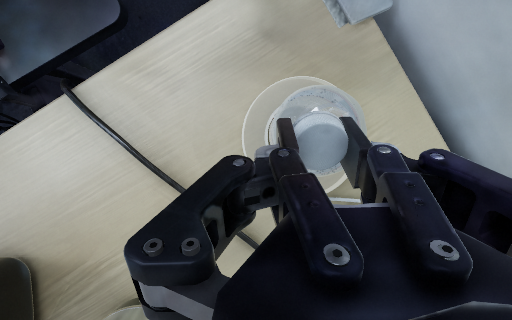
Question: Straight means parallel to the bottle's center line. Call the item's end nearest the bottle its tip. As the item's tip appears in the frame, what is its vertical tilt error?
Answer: Tip tilted up
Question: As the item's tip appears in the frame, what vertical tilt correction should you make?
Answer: Tip tilted down
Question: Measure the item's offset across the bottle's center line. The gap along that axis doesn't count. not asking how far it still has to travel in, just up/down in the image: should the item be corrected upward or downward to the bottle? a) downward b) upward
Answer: b
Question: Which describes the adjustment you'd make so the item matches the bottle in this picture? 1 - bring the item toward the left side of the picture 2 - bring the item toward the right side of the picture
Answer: 2
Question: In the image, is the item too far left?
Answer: Yes
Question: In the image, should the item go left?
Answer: No
